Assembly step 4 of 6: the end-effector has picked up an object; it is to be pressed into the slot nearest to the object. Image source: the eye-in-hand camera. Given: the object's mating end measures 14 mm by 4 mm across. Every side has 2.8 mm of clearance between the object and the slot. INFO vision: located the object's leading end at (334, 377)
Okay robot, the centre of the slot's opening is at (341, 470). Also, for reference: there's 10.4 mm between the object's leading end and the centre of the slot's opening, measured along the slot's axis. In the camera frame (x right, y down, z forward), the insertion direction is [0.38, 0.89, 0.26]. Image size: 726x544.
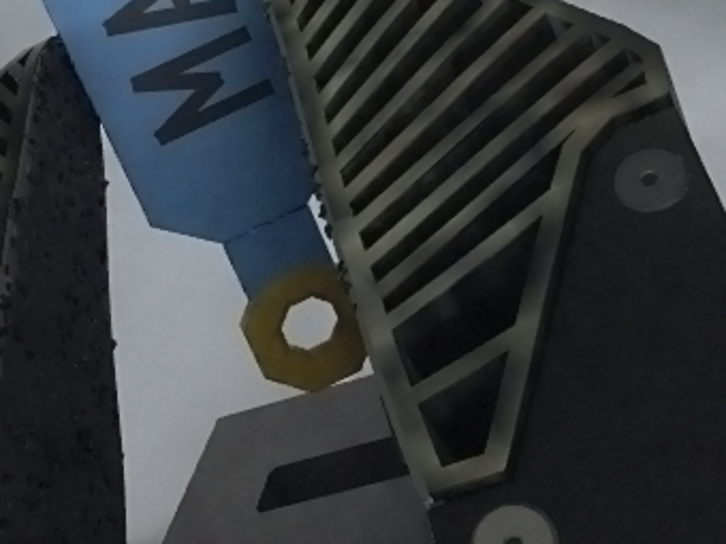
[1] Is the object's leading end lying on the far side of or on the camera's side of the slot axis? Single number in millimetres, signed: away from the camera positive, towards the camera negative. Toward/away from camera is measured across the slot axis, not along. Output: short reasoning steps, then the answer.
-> Leading end at (334, 377), slot at (341, 470)
Gap along the axis ≈ 10.4 mm
Pushed straight in, it lands at (368, 456)
Its miss has a component of 1.7 px away from the camera
Scale that way ≈ 4.07 px/mm
Offset = 1.7 / 4.07 = 0.4 mm
Answer: 0.4

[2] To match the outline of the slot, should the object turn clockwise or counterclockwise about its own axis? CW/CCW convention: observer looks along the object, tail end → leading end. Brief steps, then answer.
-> Across its leading end, its midline runs from (298, 394) to (370, 360)
Matched to the slot, that would run from (298, 388) to (371, 366)
So it's rolled about 23° counterclockwise
Answer: clockwise

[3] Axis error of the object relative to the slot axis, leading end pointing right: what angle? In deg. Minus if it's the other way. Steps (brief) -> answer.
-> Leading end at (334, 377)
30 mm back along its center line: (224, 136)
If it were straight, that would be at (227, 134)
The difference has a component of 3.5 px left
At about 9.56 px/mm, that's 3.5 / 9.56 = 0.4 mm
Its tail end leans asin(0.4 / 30) = 1° that way, so its leading end points right
Answer: 1
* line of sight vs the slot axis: 63°
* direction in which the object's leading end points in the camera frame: [0.39, 0.88, 0.28]
